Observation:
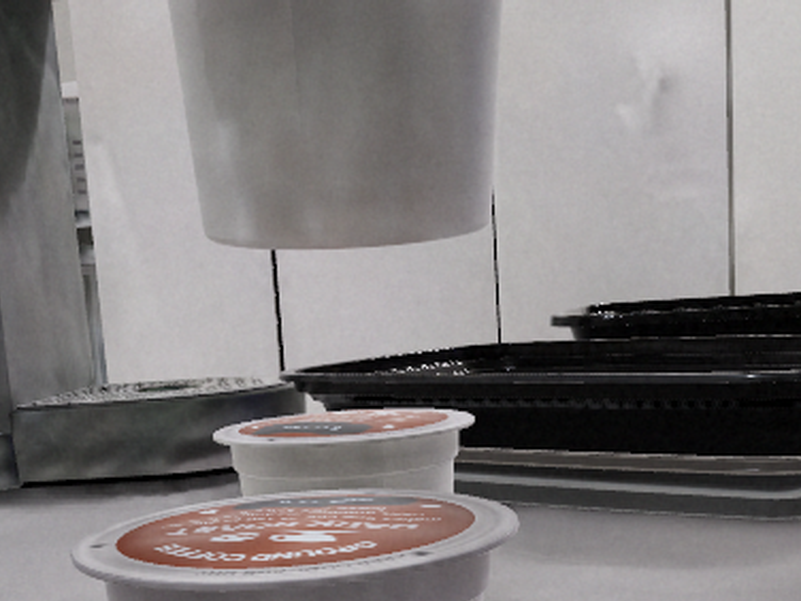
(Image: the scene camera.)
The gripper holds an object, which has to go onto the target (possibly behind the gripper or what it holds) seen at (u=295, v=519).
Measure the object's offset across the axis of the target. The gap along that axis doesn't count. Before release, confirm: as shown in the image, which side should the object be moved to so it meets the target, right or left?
Left

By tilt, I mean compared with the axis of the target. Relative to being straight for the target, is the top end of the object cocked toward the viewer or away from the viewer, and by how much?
Toward the viewer, 9°

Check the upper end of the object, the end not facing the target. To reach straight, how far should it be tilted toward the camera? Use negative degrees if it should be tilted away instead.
-9°

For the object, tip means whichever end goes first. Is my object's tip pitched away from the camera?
Yes.

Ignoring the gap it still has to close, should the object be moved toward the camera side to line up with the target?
Yes
